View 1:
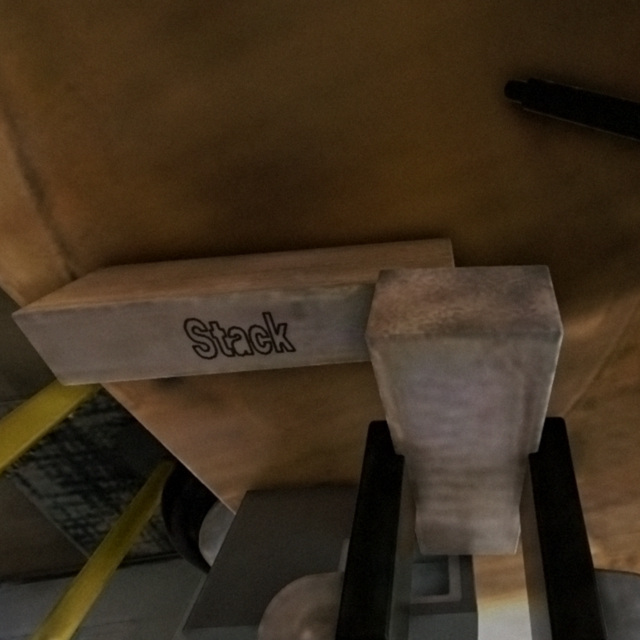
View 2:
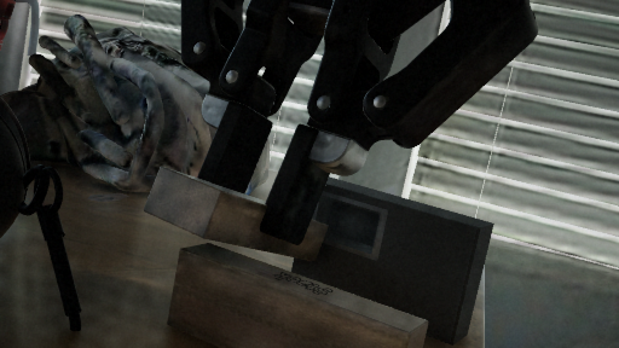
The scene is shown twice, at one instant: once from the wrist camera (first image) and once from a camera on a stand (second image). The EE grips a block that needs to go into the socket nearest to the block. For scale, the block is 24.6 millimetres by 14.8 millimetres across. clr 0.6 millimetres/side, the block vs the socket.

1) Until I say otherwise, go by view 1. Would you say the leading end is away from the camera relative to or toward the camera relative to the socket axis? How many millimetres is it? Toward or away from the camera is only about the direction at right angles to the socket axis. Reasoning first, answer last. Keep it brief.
View 1: leading end at (467, 528), socket at (398, 567)
View 2: leading end at (295, 232), socket at (345, 224)
Let g be the gap along the axis, d the offset away from view 1's camera, and s the offset to the right in view 1
s ≈ 19.2 mm
In view 1 it looks 5.2 mm out along the axis: 0.55 g + 0.83 d - 0.13 s = 5.2
In view 2 it looks -0.4 mm across the axis (down is positive): 0.93 d - 0.37 s = -0.4
Solving: g = 3.1 mm, d = 7.2 mm
So: away, 7.2 mm
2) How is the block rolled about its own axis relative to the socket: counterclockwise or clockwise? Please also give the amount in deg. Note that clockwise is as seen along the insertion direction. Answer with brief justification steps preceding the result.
Across its leading end, its midline runs from (422, 528) to (513, 527)
Matched to the socket, that would run from (422, 530) to (513, 525)
So it's rolled about 4° clockwise
So: clockwise, 4°
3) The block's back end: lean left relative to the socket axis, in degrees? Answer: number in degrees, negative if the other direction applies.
2
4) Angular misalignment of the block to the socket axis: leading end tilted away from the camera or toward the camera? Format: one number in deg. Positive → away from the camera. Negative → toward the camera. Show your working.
Leading end at (467, 528)
50 mm back along its center line: (465, 413)
If it were straight, that would be at (465, 370)
The difference has a component of 36.4 px toward the camera
At about 3.08 px/mm, that's 36.4 / 3.08 = 11.8 mm
Its back end leans asin(11.8 / 50) = 14° that way, so its leading end points away from the camera
So: 14
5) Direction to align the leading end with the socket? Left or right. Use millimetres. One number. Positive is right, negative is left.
-19.2
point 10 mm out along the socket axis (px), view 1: (394, 543)
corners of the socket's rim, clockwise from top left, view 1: (353, 543), (447, 538), (449, 594), (343, 600)
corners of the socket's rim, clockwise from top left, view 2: (320, 194), (380, 212), (371, 254), (312, 234)
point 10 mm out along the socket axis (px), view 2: (332, 226)
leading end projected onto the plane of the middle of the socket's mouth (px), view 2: (299, 232)
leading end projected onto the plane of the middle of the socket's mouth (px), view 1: (468, 535)
